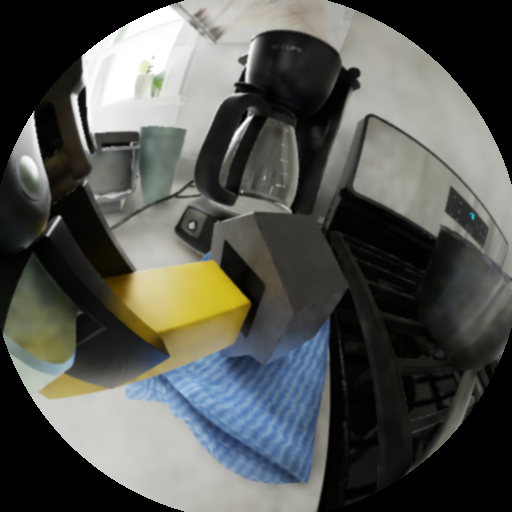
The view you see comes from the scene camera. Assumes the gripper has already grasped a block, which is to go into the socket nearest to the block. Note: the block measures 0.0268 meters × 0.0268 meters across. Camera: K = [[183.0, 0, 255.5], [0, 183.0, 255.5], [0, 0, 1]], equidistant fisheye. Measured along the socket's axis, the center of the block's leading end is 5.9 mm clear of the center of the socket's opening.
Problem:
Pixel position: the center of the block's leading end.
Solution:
(223, 303)

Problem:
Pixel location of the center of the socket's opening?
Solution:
(234, 289)

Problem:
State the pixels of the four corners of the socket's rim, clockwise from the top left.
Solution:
(224, 238), (266, 285), (246, 339), (216, 292)

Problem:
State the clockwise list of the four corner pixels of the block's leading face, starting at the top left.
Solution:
(213, 258), (253, 303), (234, 344), (204, 302)

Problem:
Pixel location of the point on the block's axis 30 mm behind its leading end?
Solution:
(153, 323)

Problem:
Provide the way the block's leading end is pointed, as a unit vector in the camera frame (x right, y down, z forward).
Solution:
[0.72, -0.11, 0.69]

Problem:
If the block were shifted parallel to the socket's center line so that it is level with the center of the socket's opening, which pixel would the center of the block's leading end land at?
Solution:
(236, 299)

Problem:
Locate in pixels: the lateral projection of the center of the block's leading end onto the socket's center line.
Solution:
(222, 292)

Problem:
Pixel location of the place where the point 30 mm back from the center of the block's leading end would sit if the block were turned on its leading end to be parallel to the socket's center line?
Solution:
(151, 318)

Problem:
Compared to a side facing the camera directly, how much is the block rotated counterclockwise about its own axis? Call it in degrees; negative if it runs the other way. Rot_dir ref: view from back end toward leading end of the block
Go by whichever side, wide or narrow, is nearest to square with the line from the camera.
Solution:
35

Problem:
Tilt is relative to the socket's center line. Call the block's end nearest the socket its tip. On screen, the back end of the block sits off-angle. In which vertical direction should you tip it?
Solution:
Up

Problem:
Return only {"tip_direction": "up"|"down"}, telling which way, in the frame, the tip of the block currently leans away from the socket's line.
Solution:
{"tip_direction": "up"}

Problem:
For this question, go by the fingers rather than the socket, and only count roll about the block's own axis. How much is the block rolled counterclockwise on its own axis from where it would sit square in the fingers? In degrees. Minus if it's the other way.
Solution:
-2

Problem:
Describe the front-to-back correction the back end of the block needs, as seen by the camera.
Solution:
Leaning away from the camera

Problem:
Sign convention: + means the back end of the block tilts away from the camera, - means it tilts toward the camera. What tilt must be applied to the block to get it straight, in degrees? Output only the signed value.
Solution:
+9

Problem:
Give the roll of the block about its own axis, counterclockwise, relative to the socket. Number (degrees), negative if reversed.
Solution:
-2
